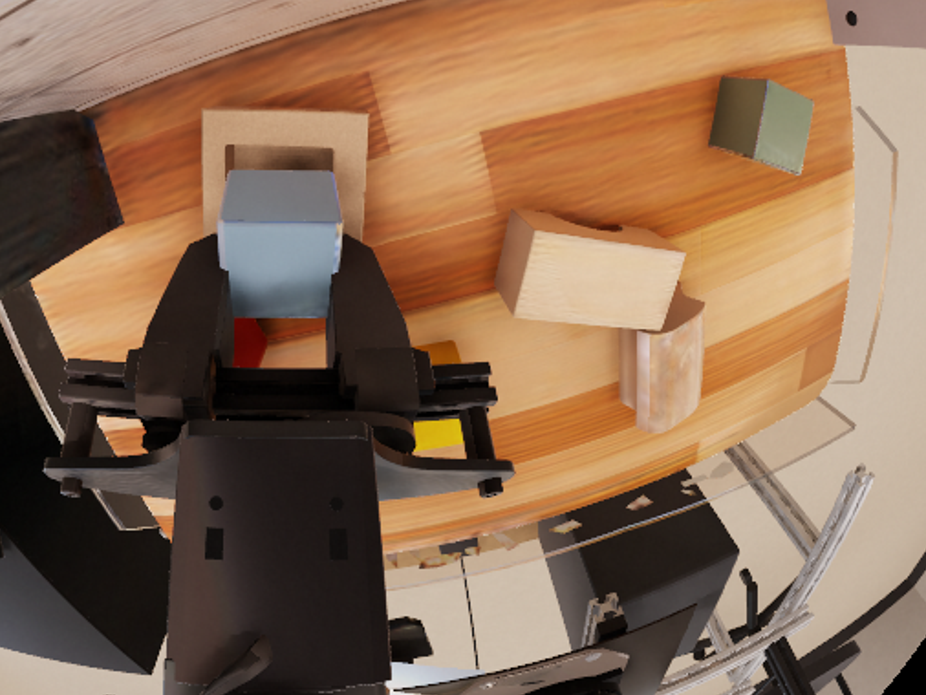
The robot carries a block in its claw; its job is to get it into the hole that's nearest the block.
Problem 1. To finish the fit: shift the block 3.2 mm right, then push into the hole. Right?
No. That move goes the wrong way. Tilt the block's back end 8° left and 15° up in the image, pivoting on its leading end. Shift the block 3.2 mm left. Then slide it straight in.
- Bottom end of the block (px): [280, 214]
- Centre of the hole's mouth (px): [277, 199]
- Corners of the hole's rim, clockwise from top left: [224, 144], [334, 147], [330, 253], [226, 247]
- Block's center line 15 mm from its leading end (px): [280, 242]
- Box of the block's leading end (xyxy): [228, 168, 333, 256]
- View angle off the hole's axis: 16°
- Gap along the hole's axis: 15.0 mm
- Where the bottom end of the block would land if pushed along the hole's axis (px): [287, 202]
